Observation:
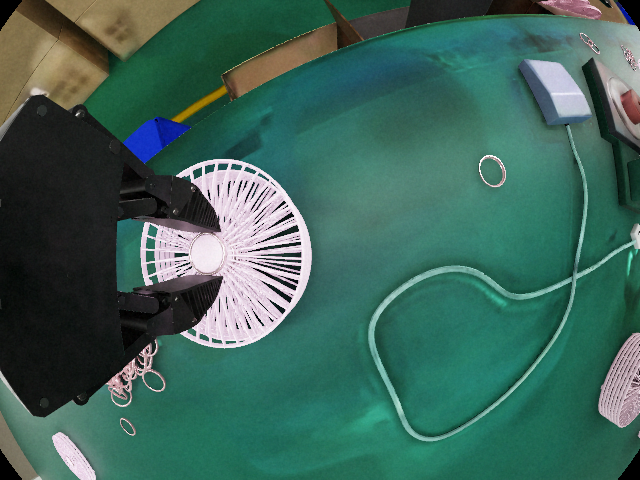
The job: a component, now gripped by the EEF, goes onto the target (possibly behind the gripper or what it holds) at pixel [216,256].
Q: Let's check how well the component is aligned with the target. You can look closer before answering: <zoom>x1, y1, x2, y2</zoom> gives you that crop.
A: <zoom>170, 150, 420, 400</zoom>
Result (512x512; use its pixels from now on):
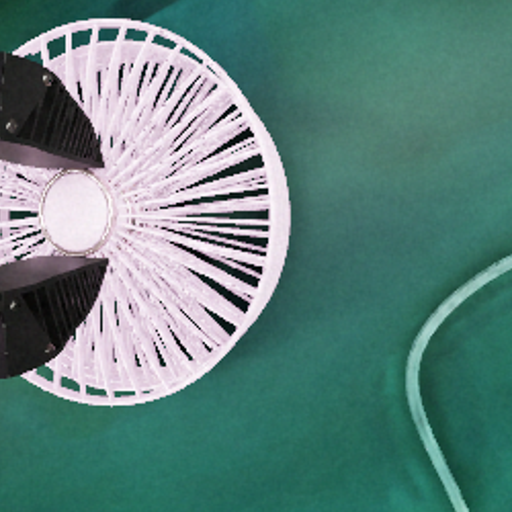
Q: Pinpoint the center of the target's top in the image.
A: (96, 217)
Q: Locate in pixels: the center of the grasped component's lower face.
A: (90, 212)
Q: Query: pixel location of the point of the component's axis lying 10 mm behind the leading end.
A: (76, 212)
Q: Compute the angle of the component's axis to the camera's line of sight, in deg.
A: 28.8
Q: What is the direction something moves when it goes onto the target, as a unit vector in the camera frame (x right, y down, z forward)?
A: [0.10, 0.03, 0.99]
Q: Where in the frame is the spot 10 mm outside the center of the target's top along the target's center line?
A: (83, 218)
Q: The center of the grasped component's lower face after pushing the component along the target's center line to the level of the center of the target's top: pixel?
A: (101, 211)
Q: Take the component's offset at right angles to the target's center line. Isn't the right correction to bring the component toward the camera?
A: No
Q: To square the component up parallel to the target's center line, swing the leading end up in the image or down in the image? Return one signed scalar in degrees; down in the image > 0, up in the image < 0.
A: -0.6
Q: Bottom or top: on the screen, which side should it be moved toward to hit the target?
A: bottom
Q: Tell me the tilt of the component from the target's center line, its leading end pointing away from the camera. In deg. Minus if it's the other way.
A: 0.2
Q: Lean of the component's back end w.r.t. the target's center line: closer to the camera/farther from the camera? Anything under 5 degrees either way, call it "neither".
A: neither
